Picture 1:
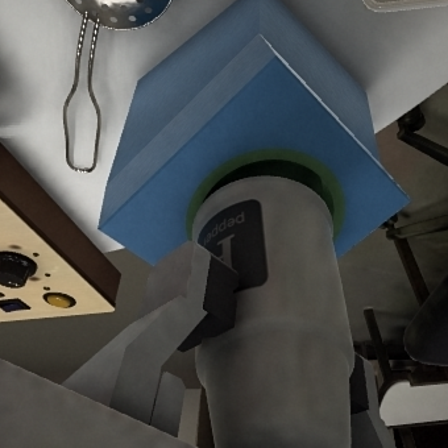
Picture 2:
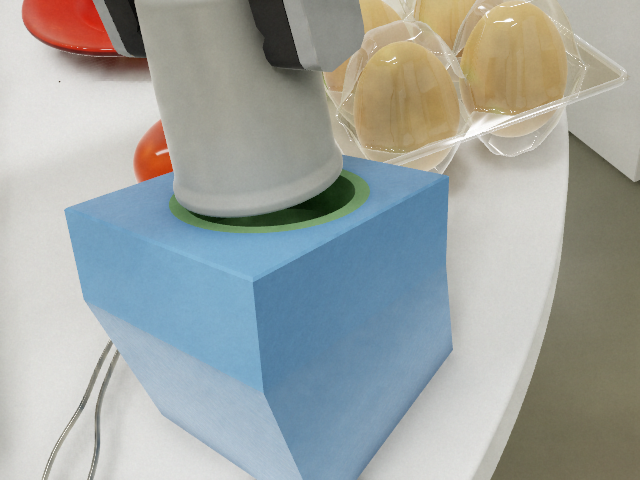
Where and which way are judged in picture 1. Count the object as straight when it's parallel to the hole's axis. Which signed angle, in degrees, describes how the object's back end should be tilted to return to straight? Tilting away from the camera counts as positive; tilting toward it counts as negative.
-4°
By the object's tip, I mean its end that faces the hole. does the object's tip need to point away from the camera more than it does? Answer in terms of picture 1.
yes
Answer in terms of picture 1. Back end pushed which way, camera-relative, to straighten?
Toward the camera.
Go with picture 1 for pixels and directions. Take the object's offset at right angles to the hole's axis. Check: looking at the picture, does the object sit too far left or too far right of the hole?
Too far left
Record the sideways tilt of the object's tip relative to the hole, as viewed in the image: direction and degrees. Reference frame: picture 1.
Right, 8°
